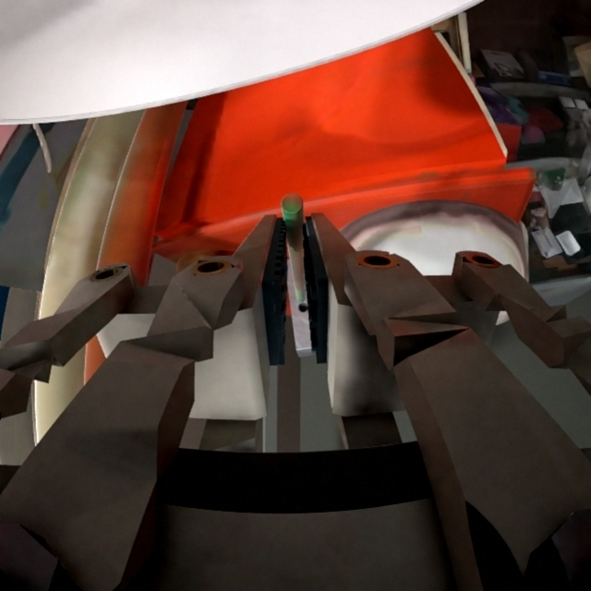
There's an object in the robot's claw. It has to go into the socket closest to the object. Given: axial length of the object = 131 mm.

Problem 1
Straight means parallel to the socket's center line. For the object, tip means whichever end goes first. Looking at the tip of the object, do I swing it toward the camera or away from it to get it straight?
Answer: Toward

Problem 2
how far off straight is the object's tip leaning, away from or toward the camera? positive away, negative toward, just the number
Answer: +4°

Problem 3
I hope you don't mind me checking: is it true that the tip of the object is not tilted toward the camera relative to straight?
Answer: Yes
